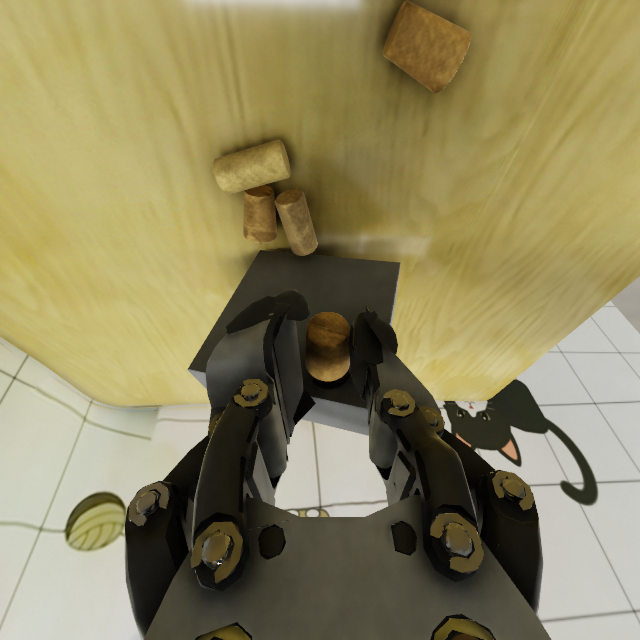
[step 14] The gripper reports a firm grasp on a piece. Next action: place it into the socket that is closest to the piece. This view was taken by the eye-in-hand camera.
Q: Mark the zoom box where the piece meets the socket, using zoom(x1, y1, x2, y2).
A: zoom(290, 300, 400, 410)
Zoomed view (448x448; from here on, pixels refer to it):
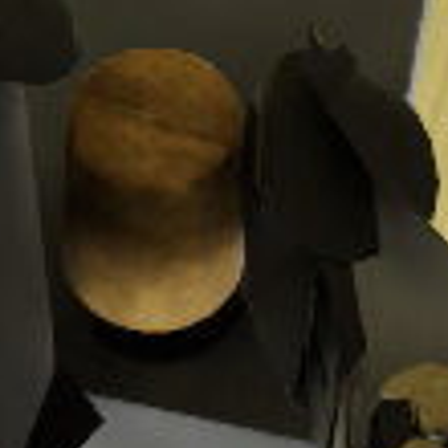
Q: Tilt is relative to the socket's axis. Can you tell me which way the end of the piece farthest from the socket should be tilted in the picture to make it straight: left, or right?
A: Left
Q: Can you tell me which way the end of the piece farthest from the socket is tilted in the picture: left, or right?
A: Right
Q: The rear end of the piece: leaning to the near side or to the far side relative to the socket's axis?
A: Near side
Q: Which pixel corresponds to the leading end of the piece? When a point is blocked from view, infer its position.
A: (153, 246)
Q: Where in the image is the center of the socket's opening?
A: (161, 277)
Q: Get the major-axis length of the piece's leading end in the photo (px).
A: 184
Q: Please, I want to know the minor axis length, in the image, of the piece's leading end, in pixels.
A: 167
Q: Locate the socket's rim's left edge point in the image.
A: (70, 294)
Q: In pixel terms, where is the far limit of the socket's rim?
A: (146, 200)
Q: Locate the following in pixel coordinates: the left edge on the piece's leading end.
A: (62, 260)
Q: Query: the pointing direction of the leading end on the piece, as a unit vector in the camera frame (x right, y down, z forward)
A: [0.02, 0.55, 0.84]
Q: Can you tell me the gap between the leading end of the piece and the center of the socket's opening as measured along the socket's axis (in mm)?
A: 8
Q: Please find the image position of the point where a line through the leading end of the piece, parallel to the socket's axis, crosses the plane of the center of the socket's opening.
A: (159, 277)
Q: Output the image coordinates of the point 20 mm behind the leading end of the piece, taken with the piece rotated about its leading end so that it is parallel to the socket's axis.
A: (135, 154)
